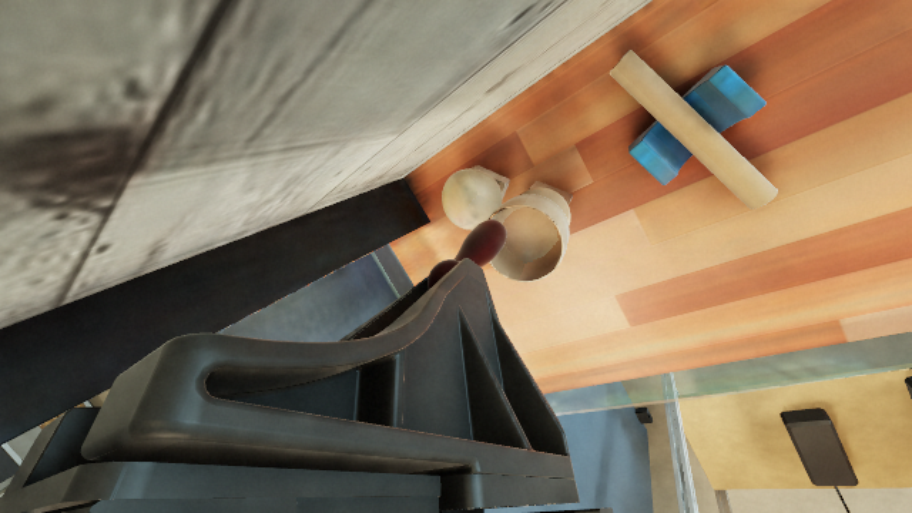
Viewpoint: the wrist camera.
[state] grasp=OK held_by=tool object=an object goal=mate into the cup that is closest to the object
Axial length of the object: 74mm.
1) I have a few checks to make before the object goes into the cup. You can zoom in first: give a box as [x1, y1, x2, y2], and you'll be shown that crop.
[380, 130, 610, 360]
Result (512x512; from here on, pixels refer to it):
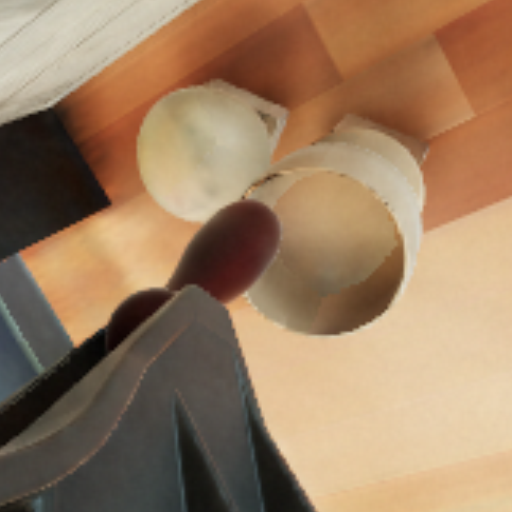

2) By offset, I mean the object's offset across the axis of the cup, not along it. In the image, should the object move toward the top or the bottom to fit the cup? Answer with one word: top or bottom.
bottom

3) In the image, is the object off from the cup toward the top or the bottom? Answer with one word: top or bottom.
top

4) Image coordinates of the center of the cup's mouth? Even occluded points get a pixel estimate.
(312, 256)

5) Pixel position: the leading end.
(250, 230)

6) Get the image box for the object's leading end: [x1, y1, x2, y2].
[218, 198, 283, 261]

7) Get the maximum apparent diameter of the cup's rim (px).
178

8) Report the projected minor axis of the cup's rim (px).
160

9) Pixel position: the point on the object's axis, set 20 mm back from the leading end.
(226, 256)

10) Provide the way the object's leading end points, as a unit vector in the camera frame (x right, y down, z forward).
[0.37, -0.37, 0.85]

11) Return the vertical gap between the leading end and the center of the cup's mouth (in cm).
0.10

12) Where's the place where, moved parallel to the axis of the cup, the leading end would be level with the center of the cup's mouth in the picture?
(251, 228)

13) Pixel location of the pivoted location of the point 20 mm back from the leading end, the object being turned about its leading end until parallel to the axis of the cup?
(224, 257)

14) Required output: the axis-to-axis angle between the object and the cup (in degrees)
2
